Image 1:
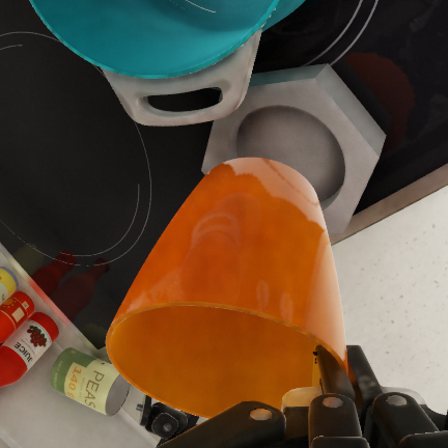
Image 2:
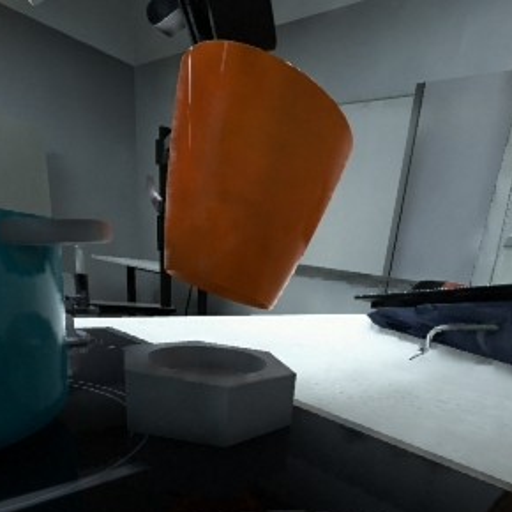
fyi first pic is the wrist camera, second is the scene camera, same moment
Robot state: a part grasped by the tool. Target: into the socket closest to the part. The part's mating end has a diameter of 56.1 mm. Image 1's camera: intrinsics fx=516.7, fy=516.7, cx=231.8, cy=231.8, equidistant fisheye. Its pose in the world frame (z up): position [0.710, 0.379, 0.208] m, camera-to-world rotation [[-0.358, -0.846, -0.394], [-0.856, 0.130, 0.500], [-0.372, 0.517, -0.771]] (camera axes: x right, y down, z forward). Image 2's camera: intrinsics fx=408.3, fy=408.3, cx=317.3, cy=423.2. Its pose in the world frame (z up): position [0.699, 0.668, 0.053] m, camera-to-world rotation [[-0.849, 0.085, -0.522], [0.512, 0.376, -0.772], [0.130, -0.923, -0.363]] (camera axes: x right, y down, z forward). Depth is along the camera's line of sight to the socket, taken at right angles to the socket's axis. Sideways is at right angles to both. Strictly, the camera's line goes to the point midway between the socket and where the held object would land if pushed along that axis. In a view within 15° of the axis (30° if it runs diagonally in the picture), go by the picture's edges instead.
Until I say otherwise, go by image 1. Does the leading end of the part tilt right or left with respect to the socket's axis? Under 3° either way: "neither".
left
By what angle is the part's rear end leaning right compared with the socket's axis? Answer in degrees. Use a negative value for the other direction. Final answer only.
16
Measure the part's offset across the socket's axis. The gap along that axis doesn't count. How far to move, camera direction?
4 mm toward the camera.
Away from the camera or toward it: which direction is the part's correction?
Toward the camera.
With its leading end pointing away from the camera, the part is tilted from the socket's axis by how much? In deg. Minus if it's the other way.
-6
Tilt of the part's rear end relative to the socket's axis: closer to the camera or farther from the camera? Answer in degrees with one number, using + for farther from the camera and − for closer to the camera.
6
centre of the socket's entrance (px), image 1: (284, 164)
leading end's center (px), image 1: (258, 204)
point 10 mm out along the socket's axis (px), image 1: (277, 173)
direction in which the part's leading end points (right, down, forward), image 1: [0.17, -0.72, 0.67]
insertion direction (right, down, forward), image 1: [0.37, -0.52, 0.77]
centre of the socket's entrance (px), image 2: (209, 358)
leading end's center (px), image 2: (219, 291)
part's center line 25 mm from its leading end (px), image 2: (235, 238)
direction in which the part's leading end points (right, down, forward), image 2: [-0.31, 0.94, 0.13]
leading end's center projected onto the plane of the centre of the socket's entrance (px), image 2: (216, 360)
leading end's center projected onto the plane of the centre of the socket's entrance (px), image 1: (281, 170)
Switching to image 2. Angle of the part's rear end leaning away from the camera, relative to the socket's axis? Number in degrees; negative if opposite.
11
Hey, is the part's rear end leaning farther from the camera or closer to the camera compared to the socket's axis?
farther
